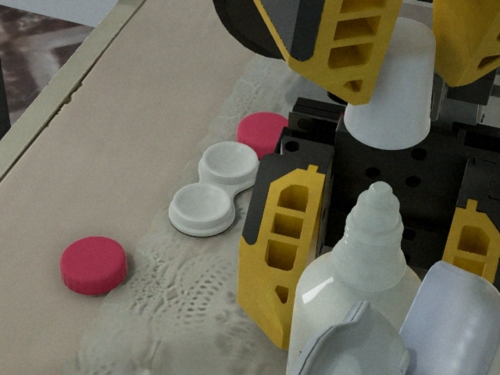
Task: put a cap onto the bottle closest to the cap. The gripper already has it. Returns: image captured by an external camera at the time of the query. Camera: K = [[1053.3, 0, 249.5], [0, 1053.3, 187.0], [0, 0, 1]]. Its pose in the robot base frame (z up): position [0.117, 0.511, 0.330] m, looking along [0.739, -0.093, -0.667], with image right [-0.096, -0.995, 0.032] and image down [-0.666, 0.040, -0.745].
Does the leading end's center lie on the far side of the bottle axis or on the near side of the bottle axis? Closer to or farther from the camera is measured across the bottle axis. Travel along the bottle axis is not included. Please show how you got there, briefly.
Leading end at (386,123), bottle at (381,186)
Gap along the axis ≈ 22.1 mm
Pushed straight on, it lands at (378,180)
Its miss has a component of 5.7 px to the far side
Scale that way ≈ 2.17 px/mm
Offset = 5.7 / 2.17 = 2.6 mm
Final answer: far side
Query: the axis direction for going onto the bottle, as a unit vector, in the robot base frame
[0.00, 0.00, -1.00]
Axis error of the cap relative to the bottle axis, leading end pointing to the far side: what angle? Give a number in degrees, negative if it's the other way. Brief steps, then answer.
Leading end at (386,123)
30 mm back along its center line: (399,36)
If it were straight, that would be at (399,35)
The difference has a component of 0.3 px to the near side
At about 2.04 px/mm, that's 0.3 / 2.04 = 0.1 mm
Its top leans asin(0.1 / 30) = 0° that way
Final answer: 0
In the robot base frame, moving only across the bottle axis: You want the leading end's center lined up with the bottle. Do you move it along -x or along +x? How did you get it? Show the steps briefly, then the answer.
Move right ≈ 1.3 mm, along [-0.28, -0.96, 0.00]
Move to the far side ≈ -2.6 mm, along [0.96, -0.28, 0.00]
x: 1.3 × -0.28 + -2.6 × 0.96 = -2.9 mm
Final answer: -x
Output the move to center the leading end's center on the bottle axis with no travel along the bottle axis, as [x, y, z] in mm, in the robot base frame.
[-2.9, -0.5, 0.0]
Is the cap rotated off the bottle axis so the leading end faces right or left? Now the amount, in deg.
0°
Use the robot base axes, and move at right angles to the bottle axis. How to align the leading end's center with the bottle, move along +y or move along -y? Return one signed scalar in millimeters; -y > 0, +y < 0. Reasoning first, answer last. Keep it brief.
Move right ≈ 1.3 mm, along [-0.28, -0.96, 0.00]
Move to the far side ≈ -2.6 mm, along [0.96, -0.28, 0.00]
y: 1.3 × -0.96 + -2.6 × -0.28 = -0.5 mm
Final answer: 0.5
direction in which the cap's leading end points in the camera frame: [-0.03, 0.74, 0.67]
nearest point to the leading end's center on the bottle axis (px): (390,129)
